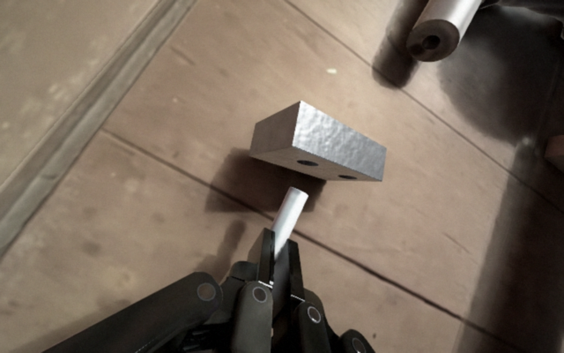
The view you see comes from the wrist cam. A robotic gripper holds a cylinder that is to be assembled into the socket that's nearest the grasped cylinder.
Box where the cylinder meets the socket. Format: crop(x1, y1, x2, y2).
crop(230, 110, 390, 270)
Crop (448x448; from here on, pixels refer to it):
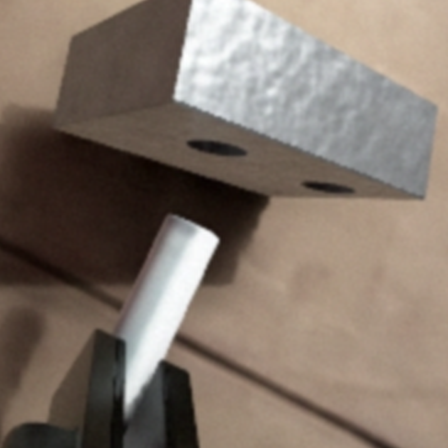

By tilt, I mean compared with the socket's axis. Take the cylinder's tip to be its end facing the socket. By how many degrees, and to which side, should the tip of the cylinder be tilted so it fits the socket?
15° to the left

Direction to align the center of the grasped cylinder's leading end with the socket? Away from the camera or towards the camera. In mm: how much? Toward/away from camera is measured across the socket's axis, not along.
Can't tell exactly from this view: probably between 3 mm towards and 9 mm away. A closer look or another angle would help.

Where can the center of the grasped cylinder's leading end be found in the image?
(193, 226)

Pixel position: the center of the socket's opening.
(216, 148)

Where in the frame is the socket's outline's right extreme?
(247, 154)

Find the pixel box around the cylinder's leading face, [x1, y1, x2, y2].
[168, 213, 219, 238]

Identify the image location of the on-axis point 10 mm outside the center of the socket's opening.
(208, 191)

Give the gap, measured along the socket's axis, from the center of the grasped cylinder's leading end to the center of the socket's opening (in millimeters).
18 mm

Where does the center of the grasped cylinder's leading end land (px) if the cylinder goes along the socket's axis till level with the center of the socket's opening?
(209, 142)
